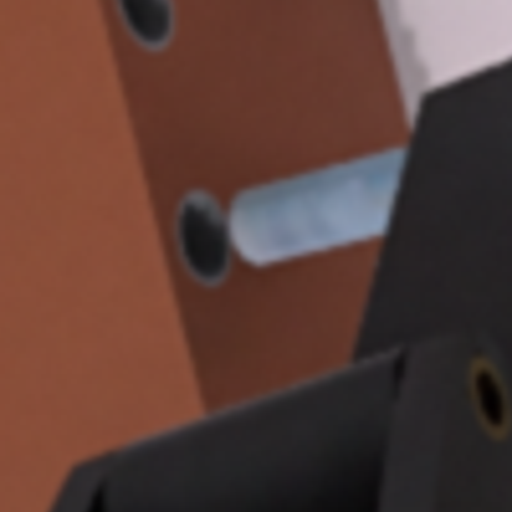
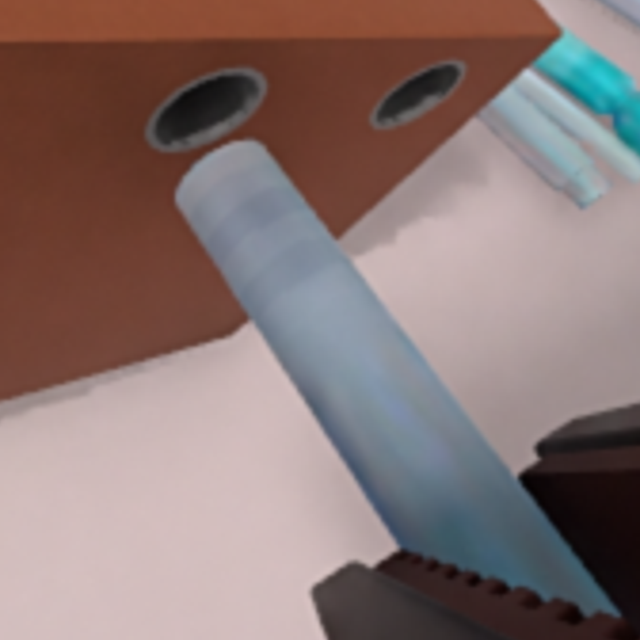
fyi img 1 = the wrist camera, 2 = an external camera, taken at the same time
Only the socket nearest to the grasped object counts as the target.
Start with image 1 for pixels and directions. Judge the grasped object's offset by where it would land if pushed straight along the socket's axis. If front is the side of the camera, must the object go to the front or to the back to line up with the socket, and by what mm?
To the front, 2.4 mm.

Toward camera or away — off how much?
2.4 mm away from the camera.

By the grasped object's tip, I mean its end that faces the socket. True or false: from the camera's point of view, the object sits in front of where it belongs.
False

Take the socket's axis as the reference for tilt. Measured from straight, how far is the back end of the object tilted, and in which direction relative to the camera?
7.8°, toward the camera

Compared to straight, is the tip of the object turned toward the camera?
No
